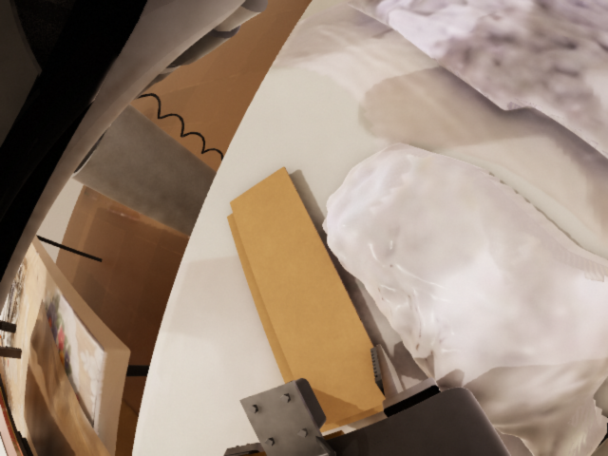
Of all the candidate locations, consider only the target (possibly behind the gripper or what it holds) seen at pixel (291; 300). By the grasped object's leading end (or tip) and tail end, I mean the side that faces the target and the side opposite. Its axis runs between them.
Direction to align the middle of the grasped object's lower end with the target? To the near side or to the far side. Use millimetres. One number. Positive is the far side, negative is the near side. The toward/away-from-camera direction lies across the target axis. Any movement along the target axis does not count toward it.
4.9
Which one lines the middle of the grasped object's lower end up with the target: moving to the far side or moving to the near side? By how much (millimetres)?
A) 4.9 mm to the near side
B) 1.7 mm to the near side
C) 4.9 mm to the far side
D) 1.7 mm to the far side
C
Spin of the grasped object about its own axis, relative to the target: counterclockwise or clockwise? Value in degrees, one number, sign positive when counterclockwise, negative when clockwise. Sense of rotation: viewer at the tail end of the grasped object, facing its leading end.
0
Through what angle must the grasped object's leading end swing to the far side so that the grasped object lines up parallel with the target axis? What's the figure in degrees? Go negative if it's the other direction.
-1
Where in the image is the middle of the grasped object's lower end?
(299, 286)
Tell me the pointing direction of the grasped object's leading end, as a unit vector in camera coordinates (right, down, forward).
[0.37, 0.32, 0.87]
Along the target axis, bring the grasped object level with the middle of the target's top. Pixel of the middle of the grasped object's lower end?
(301, 287)
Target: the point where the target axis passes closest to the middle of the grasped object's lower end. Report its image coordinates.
(289, 299)
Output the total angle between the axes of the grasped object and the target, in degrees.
1°
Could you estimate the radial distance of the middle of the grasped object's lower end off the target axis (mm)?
13.3 mm
